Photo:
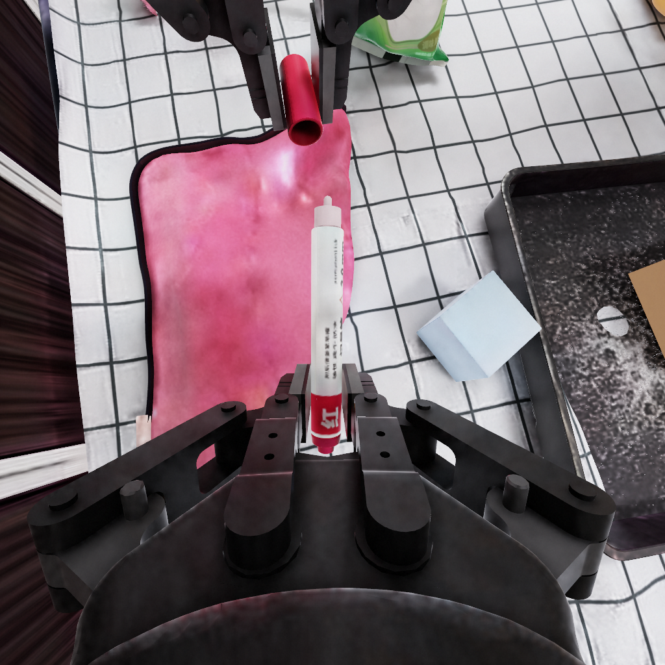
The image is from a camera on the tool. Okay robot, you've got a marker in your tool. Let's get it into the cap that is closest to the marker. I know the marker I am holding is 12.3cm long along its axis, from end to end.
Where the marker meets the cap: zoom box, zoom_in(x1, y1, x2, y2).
zoom_in(200, 70, 460, 330)
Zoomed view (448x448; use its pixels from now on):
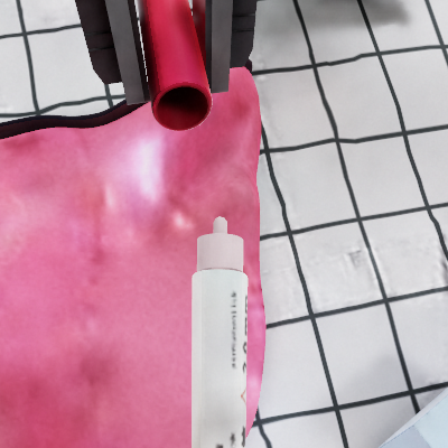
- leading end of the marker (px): [220, 217]
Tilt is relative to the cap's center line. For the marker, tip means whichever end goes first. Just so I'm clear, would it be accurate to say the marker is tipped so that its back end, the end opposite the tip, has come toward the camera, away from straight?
No
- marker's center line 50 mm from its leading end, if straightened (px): [254, 394]
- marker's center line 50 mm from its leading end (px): [219, 404]
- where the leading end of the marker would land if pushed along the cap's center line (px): [201, 120]
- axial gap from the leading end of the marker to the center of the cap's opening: 30.0 mm
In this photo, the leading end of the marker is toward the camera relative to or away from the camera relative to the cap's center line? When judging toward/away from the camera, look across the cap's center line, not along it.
away
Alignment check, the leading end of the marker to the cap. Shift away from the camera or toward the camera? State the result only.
toward
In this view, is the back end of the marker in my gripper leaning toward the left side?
Yes
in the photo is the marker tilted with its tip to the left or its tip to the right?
right
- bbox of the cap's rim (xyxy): [156, 86, 208, 128]
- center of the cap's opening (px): [182, 108]
